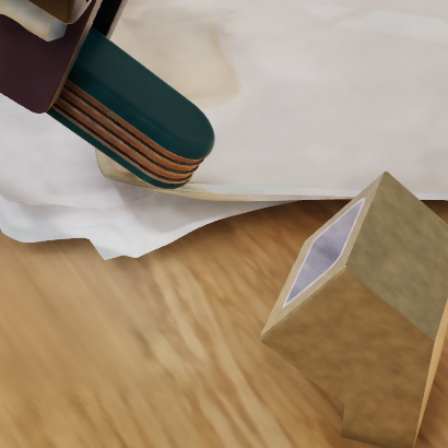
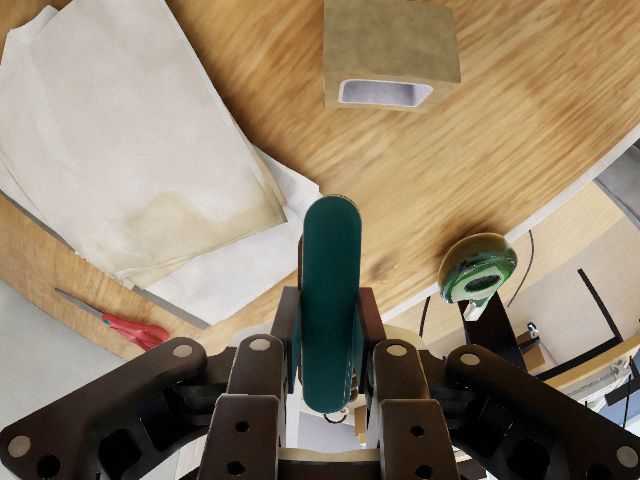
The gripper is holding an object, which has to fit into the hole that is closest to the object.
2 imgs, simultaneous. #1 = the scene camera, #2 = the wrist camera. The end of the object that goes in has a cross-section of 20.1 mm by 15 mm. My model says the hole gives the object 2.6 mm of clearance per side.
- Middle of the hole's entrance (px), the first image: (325, 250)
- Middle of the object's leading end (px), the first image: (201, 164)
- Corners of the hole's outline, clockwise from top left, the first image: (314, 240), (364, 196), (337, 261), (284, 305)
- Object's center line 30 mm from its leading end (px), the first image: (93, 86)
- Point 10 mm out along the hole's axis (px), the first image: (292, 223)
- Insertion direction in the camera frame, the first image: [0.72, 0.59, 0.36]
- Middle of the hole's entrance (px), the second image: (383, 93)
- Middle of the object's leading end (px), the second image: (334, 194)
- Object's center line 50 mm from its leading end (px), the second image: (330, 326)
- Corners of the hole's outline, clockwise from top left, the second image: (345, 79), (432, 86), (414, 106), (341, 101)
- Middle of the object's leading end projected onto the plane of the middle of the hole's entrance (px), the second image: (335, 106)
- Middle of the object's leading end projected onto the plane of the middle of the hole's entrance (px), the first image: (303, 247)
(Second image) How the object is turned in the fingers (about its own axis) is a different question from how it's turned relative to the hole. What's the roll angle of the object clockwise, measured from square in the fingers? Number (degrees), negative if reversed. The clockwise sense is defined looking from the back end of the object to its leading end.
-5
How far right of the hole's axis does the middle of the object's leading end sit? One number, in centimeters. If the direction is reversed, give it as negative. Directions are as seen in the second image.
-1.61
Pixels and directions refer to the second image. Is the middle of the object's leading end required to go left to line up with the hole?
No
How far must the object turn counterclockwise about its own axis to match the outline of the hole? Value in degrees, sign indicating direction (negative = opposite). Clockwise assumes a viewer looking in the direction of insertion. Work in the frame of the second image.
-5
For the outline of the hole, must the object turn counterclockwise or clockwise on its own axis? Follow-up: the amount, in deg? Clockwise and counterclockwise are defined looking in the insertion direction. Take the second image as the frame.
Clockwise, 5°
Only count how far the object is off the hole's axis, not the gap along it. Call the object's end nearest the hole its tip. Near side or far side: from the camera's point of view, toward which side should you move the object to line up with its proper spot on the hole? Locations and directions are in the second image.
Near side
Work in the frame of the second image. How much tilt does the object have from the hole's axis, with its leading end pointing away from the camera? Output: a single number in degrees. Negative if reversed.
-4
